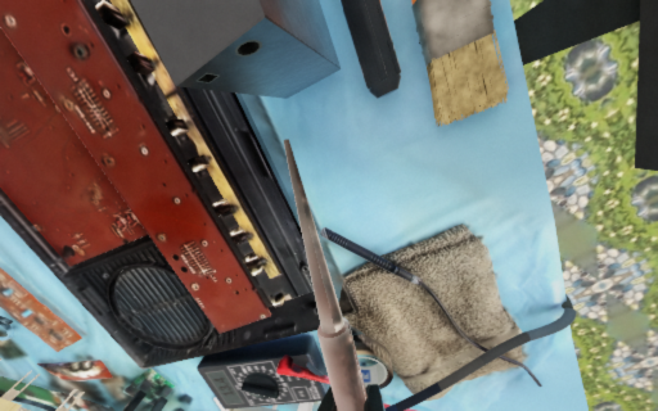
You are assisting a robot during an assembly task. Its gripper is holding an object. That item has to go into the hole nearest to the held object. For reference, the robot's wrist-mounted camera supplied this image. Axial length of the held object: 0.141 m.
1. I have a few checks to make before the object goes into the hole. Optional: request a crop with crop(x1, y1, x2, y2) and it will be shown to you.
crop(90, 0, 360, 270)
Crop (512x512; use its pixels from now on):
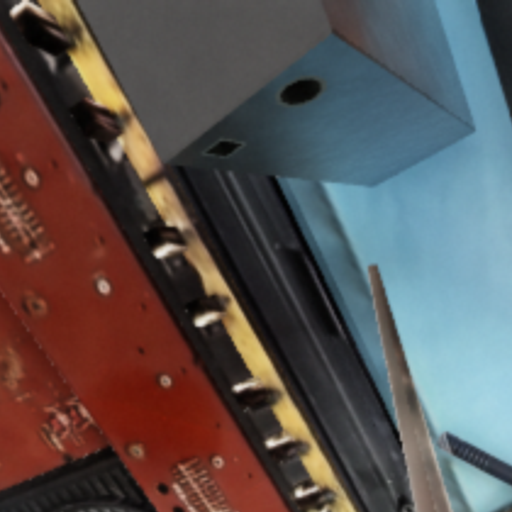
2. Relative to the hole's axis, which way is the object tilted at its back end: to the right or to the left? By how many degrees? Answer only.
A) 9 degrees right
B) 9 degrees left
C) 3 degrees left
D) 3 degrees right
B
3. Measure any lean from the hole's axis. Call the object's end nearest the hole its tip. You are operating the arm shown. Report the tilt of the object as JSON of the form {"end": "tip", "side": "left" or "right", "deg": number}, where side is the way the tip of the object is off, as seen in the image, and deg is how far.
{"end": "tip", "side": "right", "deg": 9}
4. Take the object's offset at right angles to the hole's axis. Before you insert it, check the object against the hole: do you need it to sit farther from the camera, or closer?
Closer
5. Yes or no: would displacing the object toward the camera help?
Yes
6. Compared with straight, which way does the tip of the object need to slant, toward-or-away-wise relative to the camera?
Toward the camera
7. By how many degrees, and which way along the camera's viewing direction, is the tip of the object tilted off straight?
10° away from the camera
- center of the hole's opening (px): (301, 92)
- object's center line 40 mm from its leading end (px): (424, 472)
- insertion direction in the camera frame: [-0.36, -0.89, -0.27]
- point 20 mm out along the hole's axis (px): (354, 218)
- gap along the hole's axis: 28 mm
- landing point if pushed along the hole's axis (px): (301, 98)
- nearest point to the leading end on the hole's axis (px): (373, 264)
